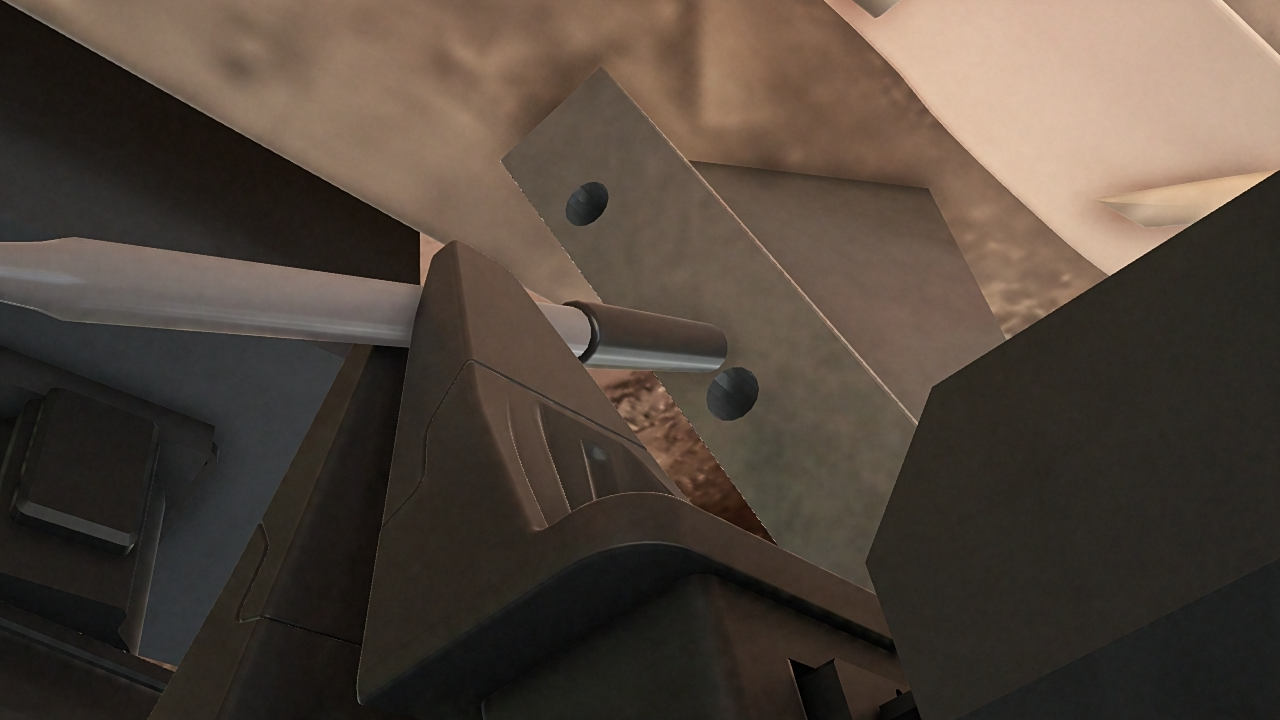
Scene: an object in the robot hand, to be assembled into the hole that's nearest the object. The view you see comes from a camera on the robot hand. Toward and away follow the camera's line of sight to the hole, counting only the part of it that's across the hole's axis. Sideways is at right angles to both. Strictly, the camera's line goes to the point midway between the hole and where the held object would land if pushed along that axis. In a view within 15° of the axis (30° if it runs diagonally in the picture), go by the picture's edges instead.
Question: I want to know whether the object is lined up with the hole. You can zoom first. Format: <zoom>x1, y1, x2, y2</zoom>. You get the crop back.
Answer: <zoom>570, 160, 890, 480</zoom>
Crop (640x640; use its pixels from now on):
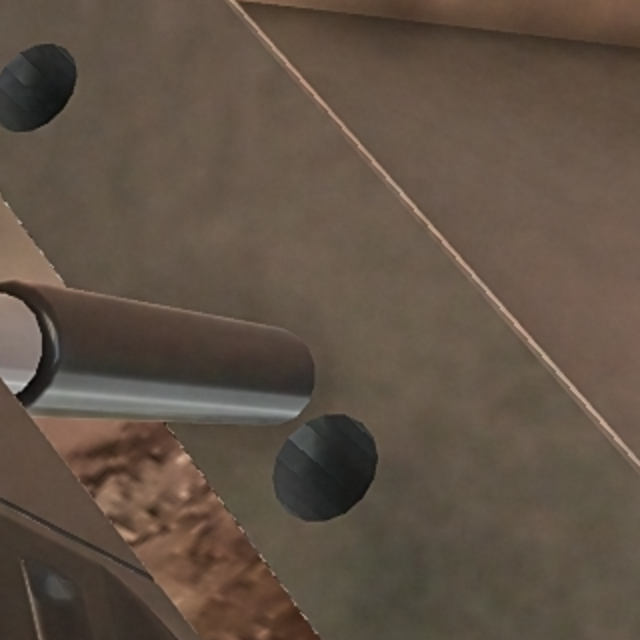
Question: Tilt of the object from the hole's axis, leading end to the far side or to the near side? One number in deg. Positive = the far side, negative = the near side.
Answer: 13
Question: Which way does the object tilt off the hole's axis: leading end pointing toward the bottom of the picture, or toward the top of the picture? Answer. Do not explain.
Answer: up
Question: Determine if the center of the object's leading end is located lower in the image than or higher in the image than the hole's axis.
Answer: higher
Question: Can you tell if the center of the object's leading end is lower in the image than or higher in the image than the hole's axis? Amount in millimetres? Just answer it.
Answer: 3.3 mm higher
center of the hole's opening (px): [324, 467]
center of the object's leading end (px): [279, 377]
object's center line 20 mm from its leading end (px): [162, 364]
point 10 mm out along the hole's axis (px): [274, 424]
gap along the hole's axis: 13.1 mm
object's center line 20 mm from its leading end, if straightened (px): [167, 276]
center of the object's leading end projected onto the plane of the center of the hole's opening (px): [344, 435]
